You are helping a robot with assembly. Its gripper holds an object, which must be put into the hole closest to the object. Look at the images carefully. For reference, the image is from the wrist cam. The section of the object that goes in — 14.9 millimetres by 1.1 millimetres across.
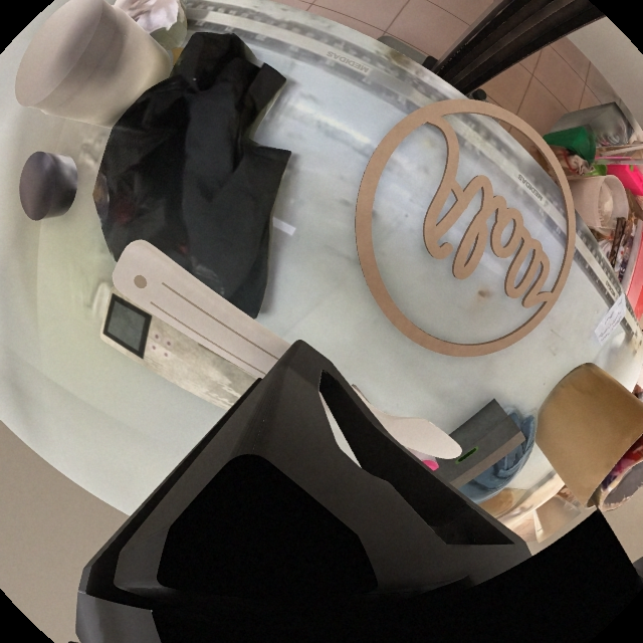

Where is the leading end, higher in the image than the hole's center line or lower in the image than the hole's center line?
Lower
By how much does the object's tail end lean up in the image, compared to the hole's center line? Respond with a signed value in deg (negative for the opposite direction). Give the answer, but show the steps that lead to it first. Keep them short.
Leading end at (457, 455)
50 mm back along its center line: (423, 438)
If it were straight, that would be at (423, 435)
The difference has a component of 2.3 px down in the image
At about 1.79 px/mm, that's 2.3 / 1.79 = 1.3 mm
Its tail end leans asin(1.3 / 50) = 1° that way, so its leading end points up in the image
Final answer: -1
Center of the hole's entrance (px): (466, 455)
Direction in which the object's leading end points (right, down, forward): [0.70, 0.53, 0.49]
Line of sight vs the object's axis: 23 deg
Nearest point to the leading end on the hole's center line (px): (450, 444)
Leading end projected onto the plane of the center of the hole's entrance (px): (473, 464)
